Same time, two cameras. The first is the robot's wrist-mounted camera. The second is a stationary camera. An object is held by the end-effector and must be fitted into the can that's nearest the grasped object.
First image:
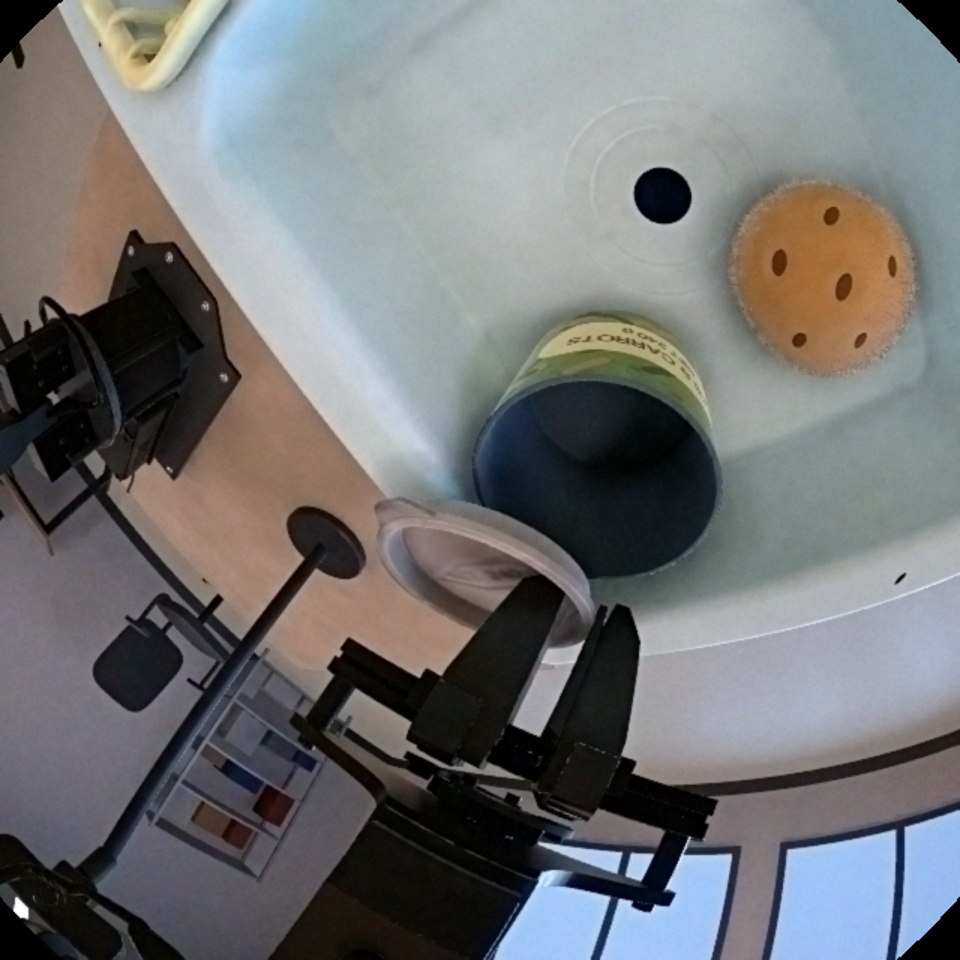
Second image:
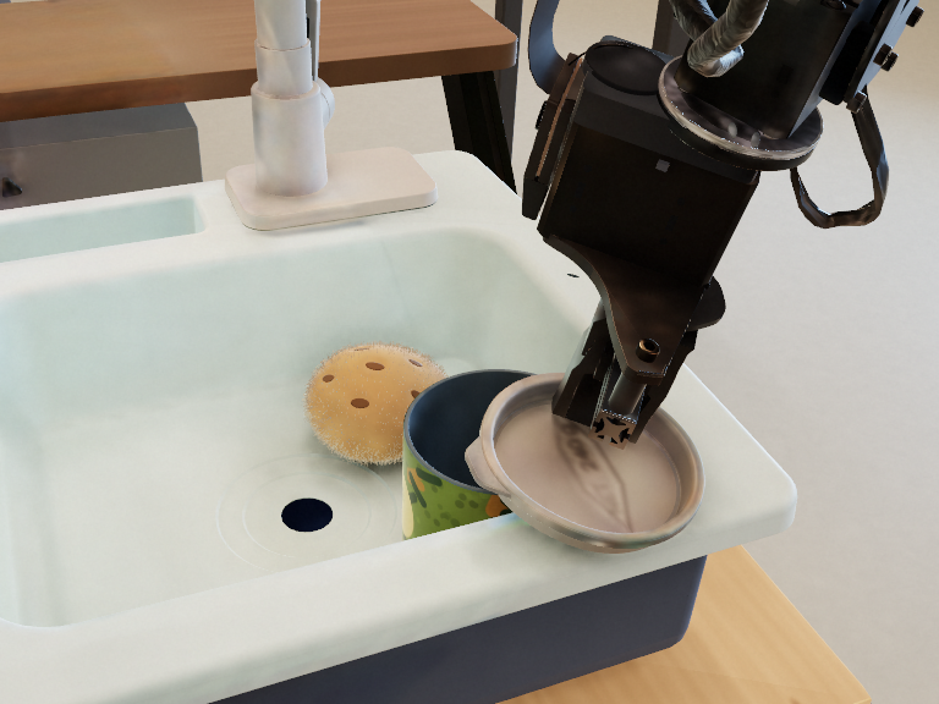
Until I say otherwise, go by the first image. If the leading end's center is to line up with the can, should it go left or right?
Right
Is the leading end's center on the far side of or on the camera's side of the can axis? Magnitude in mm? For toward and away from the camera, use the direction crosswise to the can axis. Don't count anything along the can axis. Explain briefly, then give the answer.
The first image: leading end at [491, 567], can at [593, 494]
The second image: leading end at [584, 472], can at [504, 426]
Let g be the gap along the axis, d the offset away from the first image's camera, and s the offset to the right in the first image
s ≈ -19.4 mm
In the first image it looks 26.1 mm out along the axis: 0.62 g + 0.77 d + 0.11 s = 26.1
In the second image it looks -11.1 mm out along the axis: 0.79 g - 0.18 d + 0.59 s = -11.1
Solving: g = 7.4 mm, d = 30.7 mm
Answer: Far side, 30.7 mm
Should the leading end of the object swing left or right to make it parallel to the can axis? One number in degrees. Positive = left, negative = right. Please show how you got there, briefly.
Leading end at [491, 567]
10 mm back along its center line: [477, 597]
If it were straight, that would be at [479, 594]
The difference has a component of 1.3 px left
At about 3.69 px/mm, that's 1.3 / 3.69 = 0.4 mm
Its back end leans asin(0.4 / 10) = 2° that way, so its leading end points right
Answer: 2
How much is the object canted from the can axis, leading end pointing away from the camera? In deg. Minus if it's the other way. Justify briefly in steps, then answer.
If it were straight, the object would be seen about 52° from end-on
It's seen about 64° from end-on
Its back end leans 64 - 52 = 12° away from the camera, so its leading end points towards the camera
Answer: -12
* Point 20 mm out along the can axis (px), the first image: [581, 552]
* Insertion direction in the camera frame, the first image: [0.33, -0.58, 0.74]
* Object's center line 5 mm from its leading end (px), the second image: [589, 460]
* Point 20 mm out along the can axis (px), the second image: [509, 374]
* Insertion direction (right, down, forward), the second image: [-0.04, 0.83, 0.56]
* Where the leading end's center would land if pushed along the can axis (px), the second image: [581, 491]
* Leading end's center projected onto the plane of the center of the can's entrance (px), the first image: [498, 549]
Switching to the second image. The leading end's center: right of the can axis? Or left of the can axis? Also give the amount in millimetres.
Right, 24.9 mm
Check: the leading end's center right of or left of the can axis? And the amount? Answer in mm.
Right, 24.9 mm
